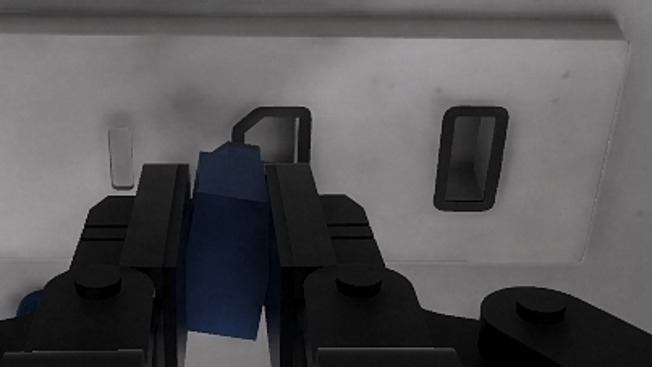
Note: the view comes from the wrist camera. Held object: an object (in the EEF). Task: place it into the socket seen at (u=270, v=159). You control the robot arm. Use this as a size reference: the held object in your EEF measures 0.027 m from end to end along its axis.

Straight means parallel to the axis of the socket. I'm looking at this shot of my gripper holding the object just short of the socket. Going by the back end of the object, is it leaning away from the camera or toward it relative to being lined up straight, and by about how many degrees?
Toward the camera, 15°
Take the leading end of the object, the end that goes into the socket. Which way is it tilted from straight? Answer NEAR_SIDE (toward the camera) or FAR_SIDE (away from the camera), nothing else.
FAR_SIDE
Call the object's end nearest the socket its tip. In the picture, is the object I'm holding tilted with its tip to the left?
Yes
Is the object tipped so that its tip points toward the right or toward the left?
Its tip points toward the left.
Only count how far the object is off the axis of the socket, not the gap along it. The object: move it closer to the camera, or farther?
Farther
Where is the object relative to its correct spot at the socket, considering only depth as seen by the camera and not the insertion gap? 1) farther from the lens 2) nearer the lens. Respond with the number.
2
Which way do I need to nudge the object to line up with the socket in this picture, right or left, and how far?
Right, 8 mm
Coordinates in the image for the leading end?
(226, 192)
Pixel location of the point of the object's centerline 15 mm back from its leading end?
(226, 231)
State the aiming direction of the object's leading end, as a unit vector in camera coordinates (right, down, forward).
[-0.02, -0.28, 0.96]
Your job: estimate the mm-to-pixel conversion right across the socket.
5.4
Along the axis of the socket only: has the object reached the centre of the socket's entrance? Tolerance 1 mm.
No
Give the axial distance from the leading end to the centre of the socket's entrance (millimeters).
22 mm
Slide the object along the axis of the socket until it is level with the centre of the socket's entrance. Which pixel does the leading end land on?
(229, 119)
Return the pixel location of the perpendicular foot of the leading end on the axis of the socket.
(272, 234)
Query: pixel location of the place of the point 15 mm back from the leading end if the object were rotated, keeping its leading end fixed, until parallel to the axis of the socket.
(224, 253)
